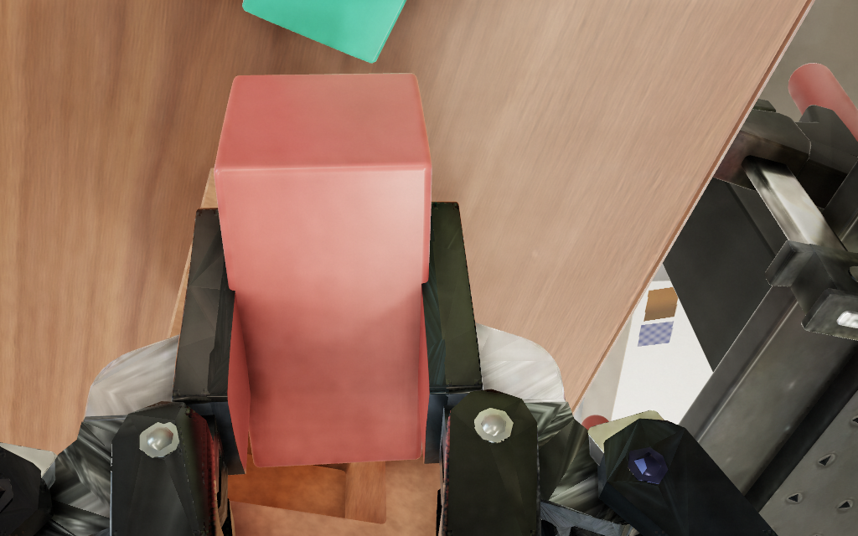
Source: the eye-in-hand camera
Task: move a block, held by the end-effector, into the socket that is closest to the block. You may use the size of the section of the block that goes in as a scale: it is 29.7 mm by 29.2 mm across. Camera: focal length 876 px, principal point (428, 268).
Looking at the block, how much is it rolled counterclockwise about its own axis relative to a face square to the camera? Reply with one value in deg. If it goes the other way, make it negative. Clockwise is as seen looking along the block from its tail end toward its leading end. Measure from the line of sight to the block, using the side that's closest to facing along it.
-2
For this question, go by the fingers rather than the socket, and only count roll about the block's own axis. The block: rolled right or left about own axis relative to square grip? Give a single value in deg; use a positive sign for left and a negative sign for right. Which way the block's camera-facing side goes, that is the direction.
0
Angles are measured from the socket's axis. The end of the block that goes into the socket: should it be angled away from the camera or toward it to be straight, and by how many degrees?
Toward the camera, 4°
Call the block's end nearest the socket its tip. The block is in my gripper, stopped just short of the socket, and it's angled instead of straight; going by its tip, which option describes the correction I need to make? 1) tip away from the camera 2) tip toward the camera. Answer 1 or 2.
2
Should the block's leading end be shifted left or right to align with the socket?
left
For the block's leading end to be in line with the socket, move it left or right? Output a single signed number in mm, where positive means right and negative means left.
-5
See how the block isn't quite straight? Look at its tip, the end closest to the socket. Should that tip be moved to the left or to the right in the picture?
Left
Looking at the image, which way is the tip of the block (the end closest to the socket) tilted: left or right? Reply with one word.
right
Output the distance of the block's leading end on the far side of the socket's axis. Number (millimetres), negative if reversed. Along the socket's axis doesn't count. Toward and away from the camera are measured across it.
3
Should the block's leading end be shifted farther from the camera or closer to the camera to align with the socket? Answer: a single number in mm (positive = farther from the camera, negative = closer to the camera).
-3
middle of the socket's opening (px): (299, 435)
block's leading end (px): (338, 404)
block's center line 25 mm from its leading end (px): (333, 300)
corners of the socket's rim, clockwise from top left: (221, 353), (383, 386), (387, 525), (195, 495)
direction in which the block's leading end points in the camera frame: [-0.03, 0.80, 0.60]
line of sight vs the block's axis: 44 degrees
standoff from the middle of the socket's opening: 8 mm
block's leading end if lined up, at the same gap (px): (309, 408)
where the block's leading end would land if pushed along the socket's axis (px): (327, 431)
